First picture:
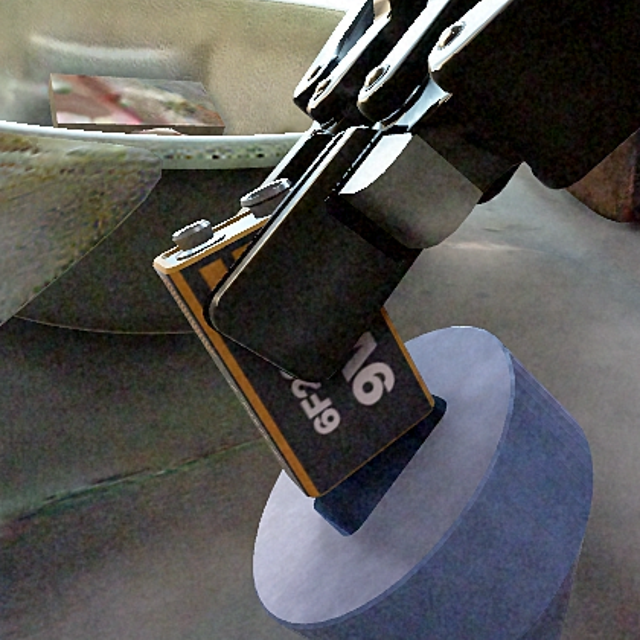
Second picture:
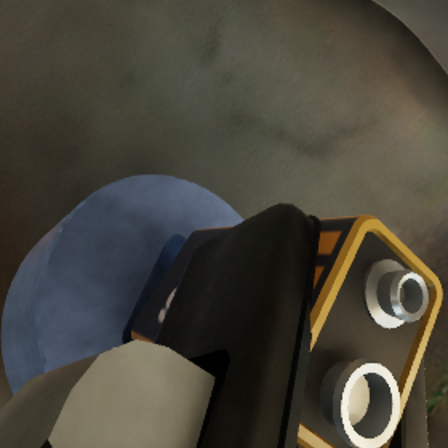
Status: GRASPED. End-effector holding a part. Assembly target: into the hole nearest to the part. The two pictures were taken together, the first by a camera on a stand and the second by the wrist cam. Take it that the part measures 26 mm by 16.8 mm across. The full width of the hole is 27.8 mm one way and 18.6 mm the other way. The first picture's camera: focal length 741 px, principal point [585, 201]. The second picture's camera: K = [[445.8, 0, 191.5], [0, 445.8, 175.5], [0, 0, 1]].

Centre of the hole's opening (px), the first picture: [380, 454]
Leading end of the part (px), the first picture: [362, 439]
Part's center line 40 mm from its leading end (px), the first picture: [252, 250]
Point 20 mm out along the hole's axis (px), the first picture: [303, 392]
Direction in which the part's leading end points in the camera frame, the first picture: [0.36, 0.88, 0.32]
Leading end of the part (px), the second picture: [193, 300]
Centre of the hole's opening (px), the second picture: [181, 305]
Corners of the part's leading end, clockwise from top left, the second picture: [196, 223], [253, 269], [190, 382], [123, 336]
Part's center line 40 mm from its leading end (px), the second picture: [338, 334]
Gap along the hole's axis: 0.0052 m
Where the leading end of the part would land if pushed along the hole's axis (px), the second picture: [179, 304]
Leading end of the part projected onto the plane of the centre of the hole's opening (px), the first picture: [381, 454]

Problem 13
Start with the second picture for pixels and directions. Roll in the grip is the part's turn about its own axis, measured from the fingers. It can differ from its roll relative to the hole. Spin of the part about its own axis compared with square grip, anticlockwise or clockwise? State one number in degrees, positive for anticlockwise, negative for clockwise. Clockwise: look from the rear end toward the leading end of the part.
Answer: 2

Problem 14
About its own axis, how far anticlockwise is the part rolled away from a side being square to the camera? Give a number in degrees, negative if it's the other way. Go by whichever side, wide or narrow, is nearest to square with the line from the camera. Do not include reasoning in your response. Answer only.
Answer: -21

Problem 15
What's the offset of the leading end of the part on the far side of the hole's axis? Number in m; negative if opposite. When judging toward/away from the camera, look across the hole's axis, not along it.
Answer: -0.0005

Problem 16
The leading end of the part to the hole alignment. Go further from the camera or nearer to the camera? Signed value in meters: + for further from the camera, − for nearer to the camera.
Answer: 0.0005

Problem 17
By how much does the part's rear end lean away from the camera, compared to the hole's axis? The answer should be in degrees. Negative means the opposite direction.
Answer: -11

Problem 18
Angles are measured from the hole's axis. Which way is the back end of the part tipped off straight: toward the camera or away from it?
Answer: The back end is tipped toward the camera.

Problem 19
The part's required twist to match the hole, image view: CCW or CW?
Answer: CCW

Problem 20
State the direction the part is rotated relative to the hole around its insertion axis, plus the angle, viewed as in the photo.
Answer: clockwise, 2°

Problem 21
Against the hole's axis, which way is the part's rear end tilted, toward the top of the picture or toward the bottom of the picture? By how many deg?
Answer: Down, 13°

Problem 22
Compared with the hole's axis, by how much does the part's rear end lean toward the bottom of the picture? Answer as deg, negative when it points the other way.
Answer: 13
